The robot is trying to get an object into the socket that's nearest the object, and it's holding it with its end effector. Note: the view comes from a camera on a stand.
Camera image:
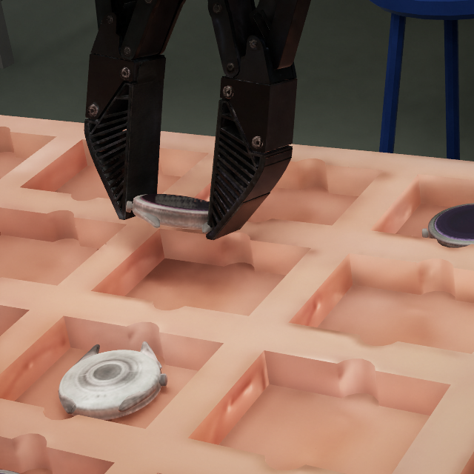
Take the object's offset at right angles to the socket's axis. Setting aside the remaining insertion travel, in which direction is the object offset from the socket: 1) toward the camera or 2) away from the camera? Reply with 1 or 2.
2
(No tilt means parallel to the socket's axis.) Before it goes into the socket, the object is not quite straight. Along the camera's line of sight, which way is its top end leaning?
Away from the camera
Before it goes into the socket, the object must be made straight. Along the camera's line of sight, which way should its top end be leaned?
Toward the camera
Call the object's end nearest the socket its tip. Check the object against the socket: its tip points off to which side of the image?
Left
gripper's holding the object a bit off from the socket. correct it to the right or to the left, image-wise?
to the right
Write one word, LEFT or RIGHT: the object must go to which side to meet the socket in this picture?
RIGHT
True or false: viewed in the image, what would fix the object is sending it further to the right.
True
